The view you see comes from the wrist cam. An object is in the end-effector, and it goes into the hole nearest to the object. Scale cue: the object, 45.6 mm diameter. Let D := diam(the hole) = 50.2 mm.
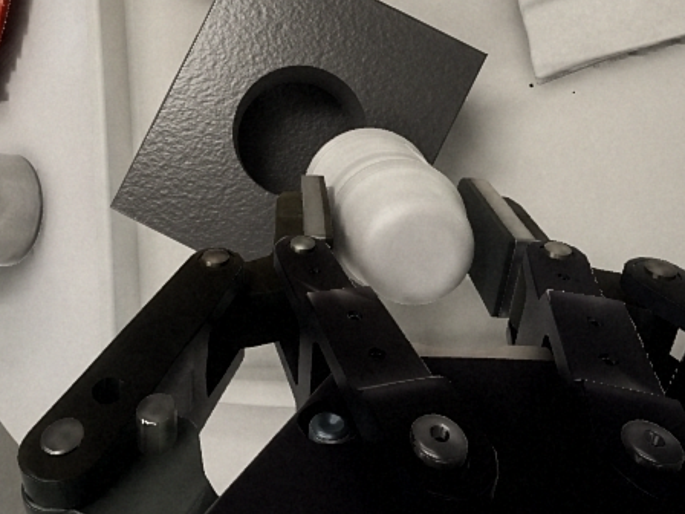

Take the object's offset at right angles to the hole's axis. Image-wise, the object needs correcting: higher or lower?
Higher
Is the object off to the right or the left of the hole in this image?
The right
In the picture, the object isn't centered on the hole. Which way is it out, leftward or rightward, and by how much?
Rightward, 23.4 mm
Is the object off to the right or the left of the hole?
It's off to the right.
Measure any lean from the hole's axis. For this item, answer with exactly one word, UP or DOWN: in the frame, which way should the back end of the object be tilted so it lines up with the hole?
UP
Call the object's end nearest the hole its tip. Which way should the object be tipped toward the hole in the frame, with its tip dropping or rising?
dropping
